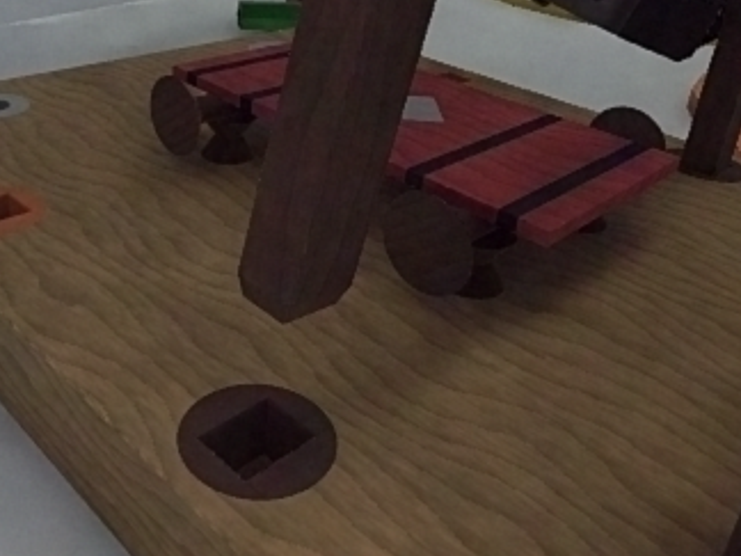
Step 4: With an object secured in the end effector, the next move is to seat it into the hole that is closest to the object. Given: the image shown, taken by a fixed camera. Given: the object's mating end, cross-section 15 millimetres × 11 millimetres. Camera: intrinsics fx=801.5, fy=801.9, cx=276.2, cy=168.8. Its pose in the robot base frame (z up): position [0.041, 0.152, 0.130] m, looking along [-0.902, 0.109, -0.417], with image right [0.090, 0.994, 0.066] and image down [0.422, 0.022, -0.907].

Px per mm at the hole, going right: 5.7
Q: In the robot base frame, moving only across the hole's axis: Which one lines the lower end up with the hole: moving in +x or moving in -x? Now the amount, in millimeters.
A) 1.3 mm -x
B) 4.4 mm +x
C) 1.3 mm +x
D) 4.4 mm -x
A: D
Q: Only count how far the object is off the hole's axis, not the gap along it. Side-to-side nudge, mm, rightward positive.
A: -3.5 mm
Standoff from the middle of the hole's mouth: 31.3 mm
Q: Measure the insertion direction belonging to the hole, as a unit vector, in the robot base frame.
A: [0.00, 0.00, -1.00]
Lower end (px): x=289, y=300
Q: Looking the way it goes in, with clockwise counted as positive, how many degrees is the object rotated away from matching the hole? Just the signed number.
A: -4
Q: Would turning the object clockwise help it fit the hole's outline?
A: Yes.
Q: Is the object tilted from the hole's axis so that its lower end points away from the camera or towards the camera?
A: Towards
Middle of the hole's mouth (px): x=257, y=437
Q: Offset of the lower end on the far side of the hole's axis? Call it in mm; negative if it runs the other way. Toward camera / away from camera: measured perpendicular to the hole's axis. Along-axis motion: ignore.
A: -3.9
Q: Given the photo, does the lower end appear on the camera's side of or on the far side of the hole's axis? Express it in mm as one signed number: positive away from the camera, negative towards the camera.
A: -3.9
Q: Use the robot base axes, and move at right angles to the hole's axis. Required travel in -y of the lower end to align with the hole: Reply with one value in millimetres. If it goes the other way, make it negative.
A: 2.9
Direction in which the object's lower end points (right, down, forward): [-0.22, 0.91, 0.35]
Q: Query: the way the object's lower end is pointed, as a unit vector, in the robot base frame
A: [0.04, -0.16, -0.99]
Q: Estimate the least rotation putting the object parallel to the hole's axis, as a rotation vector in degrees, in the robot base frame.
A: [9, 3, 0]
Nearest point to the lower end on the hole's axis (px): x=268, y=285
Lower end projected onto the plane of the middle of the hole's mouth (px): x=276, y=455
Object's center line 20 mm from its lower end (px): x=321, y=183
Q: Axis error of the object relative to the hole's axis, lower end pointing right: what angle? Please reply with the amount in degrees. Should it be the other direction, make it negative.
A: -9
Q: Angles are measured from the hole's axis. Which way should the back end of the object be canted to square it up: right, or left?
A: It should be canted left.
